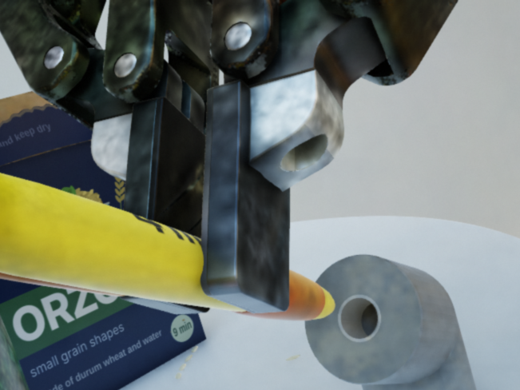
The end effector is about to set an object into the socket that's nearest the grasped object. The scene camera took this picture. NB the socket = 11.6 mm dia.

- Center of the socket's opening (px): (358, 318)
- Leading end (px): (326, 305)
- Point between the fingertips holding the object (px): (205, 305)
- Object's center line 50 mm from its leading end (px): (243, 284)
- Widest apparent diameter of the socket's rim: 41 px
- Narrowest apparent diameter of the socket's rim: 37 px
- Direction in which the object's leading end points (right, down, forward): [0.48, 0.18, 0.86]
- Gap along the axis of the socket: 18 mm
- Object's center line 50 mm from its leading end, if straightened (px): (203, 286)
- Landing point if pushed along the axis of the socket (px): (358, 310)
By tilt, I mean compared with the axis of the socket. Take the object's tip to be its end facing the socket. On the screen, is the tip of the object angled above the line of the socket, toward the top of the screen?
No
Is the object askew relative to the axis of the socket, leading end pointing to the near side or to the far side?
Far side
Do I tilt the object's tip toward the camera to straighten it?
Yes.
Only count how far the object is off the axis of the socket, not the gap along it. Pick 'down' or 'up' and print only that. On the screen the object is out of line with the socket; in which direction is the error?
up
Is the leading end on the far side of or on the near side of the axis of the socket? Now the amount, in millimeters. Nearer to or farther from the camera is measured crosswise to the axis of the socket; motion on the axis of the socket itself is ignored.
Far side, 1 mm
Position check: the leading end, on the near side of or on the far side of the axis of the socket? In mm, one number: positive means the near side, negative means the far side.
-1
